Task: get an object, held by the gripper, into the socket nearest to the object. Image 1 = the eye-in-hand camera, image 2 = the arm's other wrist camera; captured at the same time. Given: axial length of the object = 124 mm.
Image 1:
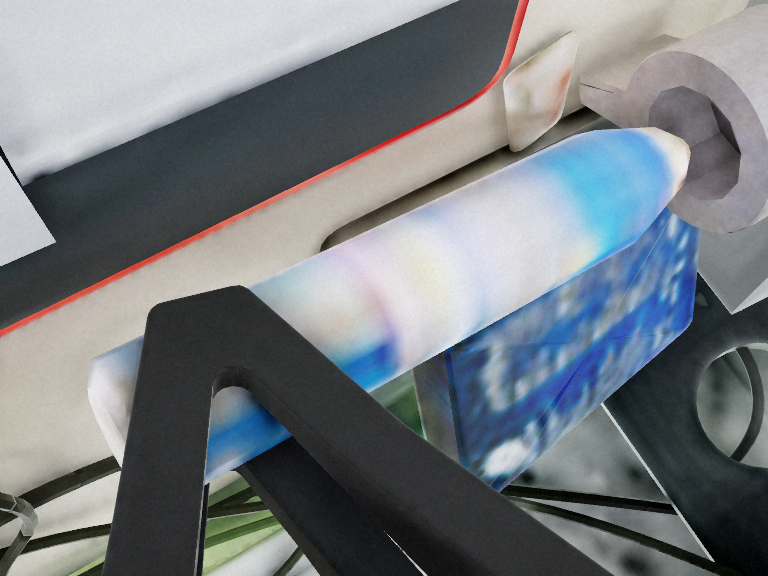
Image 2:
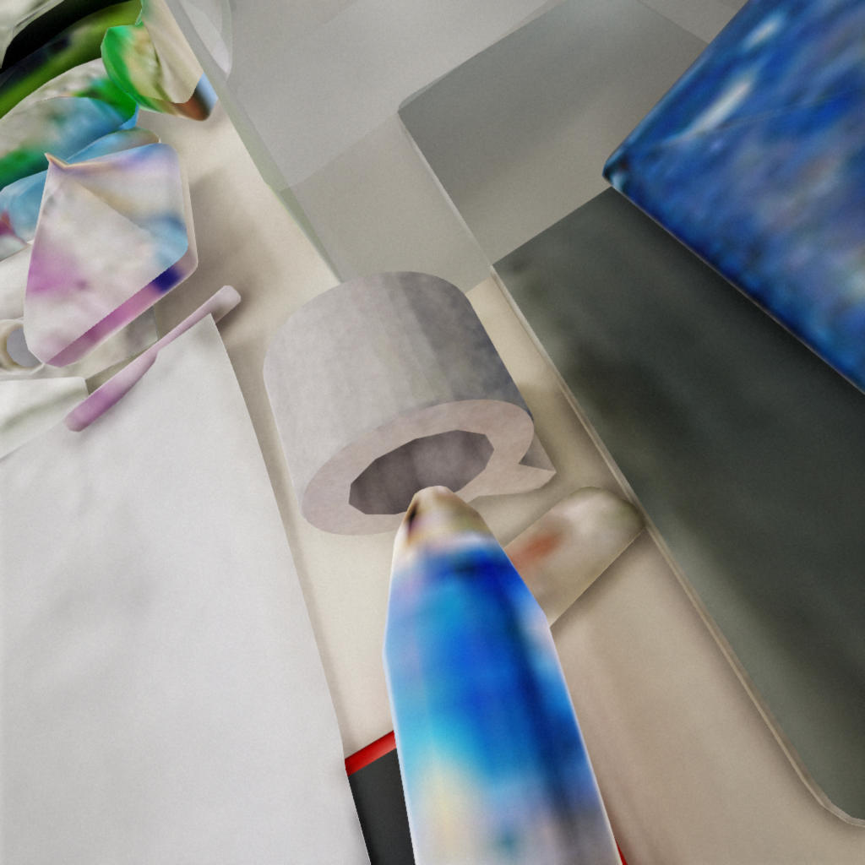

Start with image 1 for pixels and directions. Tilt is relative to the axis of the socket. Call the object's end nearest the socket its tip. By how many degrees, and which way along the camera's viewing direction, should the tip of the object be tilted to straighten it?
8° toward the camera
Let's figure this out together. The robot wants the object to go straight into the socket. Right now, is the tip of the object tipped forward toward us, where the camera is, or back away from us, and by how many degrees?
Back away from us, 8 degrees.
